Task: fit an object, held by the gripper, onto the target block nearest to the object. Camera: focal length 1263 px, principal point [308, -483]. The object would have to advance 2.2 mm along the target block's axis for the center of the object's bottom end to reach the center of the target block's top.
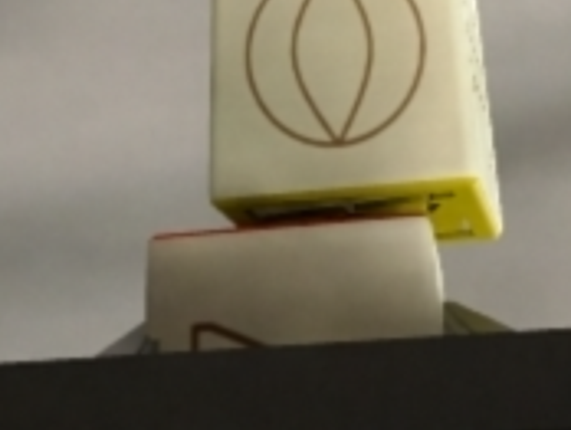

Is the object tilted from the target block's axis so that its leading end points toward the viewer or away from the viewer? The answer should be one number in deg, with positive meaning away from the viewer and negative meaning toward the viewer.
0

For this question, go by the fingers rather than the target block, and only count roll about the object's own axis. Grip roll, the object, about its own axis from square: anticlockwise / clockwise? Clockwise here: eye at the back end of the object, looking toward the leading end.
Anticlockwise

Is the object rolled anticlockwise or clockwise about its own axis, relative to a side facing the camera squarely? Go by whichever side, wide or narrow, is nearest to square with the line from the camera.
Anticlockwise

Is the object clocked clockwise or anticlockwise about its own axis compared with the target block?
Clockwise

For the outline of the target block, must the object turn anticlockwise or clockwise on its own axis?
Anticlockwise

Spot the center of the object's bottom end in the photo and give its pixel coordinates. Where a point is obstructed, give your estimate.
[303, 249]

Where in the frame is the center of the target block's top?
[364, 224]

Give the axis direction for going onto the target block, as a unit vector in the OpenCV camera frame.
[-0.04, -0.76, 0.65]

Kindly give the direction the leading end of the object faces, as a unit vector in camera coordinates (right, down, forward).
[-0.06, -0.76, 0.65]

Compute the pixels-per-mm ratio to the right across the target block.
8.7

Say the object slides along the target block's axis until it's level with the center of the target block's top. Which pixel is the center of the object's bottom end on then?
[302, 226]

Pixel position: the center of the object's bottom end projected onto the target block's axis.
[365, 246]
